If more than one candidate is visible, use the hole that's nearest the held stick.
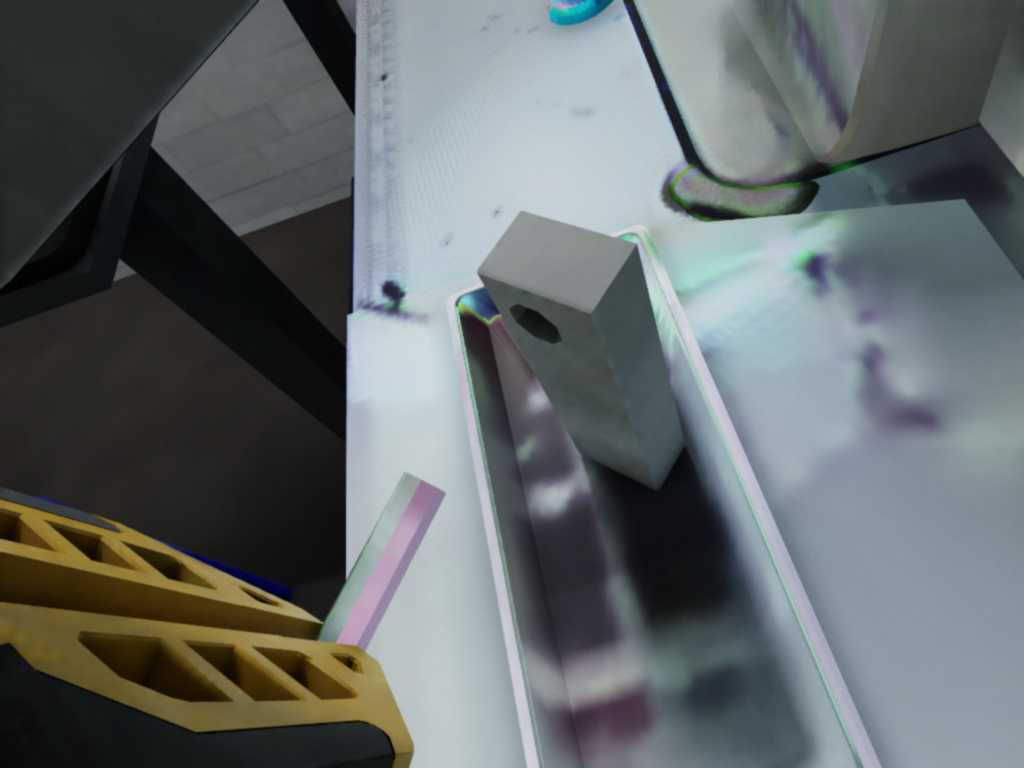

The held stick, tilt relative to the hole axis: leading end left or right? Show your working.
Leading end at [425, 482]
20 mm back along its center line: [365, 595]
If it were straight, that would be at [352, 588]
The difference has a component of 15.0 px right
At about 6.3 px/mm, that's 15.0 / 6.3 = 2.4 mm
Its rear end leans asin(2.4 / 20) = 7° that way, so its leading end points left
Answer: Left
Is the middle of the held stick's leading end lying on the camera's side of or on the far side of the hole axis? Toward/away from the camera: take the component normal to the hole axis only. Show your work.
Leading end at [425, 482], hole at [535, 324]
Gap along the axis ≈ 32.9 mm
Pushed straight in, it lands at [530, 328]
Its miss has a component of 5.9 px away from the camera
Scale that way ≈ 2.0 px/mm
Offset = 5.9 / 2.0 = 3.0 mm
Answer: Far side
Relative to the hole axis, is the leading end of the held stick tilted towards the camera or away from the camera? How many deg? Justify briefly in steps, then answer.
If it were straight, the held stick would be seen about 85° from end-on
It's seen about 88° from end-on
Its rear end leans 88 - 85 = 3° away from the camera, so its leading end points towards the camera
Answer: Towards, 3 degrees
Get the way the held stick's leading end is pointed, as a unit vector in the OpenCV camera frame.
[0.44, -0.87, 0.22]
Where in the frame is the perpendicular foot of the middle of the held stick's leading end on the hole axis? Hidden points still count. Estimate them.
[427, 482]
